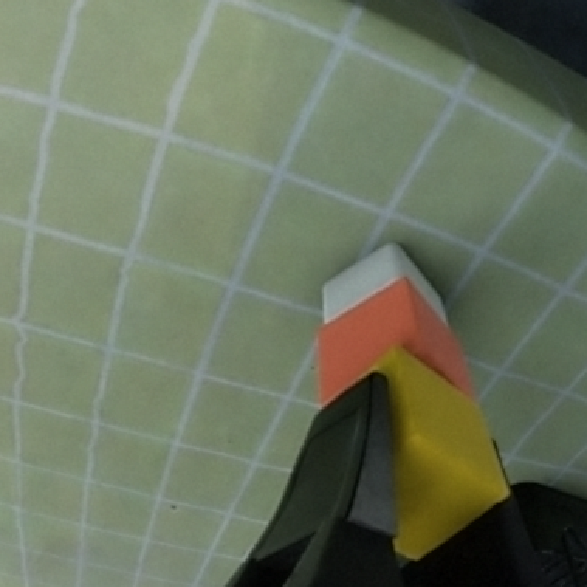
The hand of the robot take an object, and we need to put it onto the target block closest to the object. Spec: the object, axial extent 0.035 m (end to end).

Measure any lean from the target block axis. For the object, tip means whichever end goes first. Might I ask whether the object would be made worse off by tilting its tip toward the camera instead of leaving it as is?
No
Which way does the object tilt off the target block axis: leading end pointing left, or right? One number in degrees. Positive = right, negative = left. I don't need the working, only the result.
-1
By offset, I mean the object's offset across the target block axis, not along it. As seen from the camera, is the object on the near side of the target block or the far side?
near
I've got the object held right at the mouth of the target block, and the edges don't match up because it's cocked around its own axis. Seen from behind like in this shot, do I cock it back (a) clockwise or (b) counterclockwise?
a
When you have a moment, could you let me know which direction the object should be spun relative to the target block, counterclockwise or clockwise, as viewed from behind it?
Clockwise
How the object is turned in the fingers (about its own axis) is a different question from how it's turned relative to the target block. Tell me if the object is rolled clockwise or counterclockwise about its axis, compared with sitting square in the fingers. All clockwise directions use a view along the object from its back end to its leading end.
Clockwise
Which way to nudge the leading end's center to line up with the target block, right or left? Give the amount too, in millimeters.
1.6 mm right
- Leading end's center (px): [397, 412]
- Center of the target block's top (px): [402, 411]
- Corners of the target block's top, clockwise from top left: [317, 407], [423, 347], [482, 416], [385, 464]
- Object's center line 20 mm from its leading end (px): [407, 462]
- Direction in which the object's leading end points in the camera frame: [-0.13, -0.63, 0.76]
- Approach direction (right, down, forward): [-0.12, -0.71, 0.69]
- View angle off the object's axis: 42°
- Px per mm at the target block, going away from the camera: 2.3
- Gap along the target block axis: 3.3 mm
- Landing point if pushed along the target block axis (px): [396, 403]
